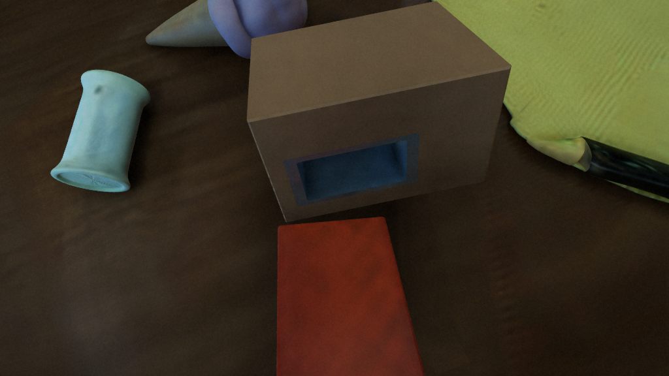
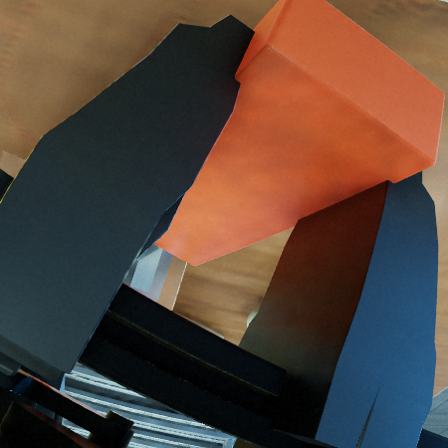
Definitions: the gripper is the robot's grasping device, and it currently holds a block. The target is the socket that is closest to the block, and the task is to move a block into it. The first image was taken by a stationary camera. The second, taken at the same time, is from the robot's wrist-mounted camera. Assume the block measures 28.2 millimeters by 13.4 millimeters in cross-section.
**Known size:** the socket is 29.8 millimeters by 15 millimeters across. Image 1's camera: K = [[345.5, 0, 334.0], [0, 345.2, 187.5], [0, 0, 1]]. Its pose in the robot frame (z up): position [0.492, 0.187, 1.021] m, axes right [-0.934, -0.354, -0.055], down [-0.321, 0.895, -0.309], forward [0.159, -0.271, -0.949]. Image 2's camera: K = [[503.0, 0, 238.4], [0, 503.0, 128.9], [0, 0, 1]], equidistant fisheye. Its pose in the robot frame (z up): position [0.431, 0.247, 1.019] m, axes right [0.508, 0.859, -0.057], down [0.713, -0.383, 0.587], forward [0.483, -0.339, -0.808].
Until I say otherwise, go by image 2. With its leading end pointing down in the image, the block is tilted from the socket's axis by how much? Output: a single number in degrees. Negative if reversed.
2

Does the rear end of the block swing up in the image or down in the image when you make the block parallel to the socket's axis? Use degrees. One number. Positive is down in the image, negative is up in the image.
2

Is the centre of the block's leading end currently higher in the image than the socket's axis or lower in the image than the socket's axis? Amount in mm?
higher, 7.4 mm
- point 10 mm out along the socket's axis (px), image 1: (361, 197)
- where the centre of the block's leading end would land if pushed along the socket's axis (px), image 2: (151, 229)
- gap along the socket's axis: 11.8 mm
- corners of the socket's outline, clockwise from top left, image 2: (70, 207), (164, 245), (148, 292), (51, 254)

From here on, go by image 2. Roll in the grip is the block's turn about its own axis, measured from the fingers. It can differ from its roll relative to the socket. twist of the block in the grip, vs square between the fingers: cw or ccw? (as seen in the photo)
ccw
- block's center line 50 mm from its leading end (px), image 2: (242, 163)

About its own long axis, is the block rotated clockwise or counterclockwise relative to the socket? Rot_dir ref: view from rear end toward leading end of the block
clockwise
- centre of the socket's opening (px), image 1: (354, 172)
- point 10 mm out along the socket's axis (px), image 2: (114, 245)
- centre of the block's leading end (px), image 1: (332, 234)
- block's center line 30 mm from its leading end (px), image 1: (345, 348)

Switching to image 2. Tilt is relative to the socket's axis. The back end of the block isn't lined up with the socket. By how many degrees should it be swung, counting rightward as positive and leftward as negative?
-4°

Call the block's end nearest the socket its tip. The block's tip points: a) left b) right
a
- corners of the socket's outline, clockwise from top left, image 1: (296, 162), (407, 140), (406, 180), (307, 200)
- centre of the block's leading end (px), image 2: (160, 222)
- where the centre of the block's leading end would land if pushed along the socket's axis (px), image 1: (326, 203)
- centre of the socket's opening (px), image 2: (108, 250)
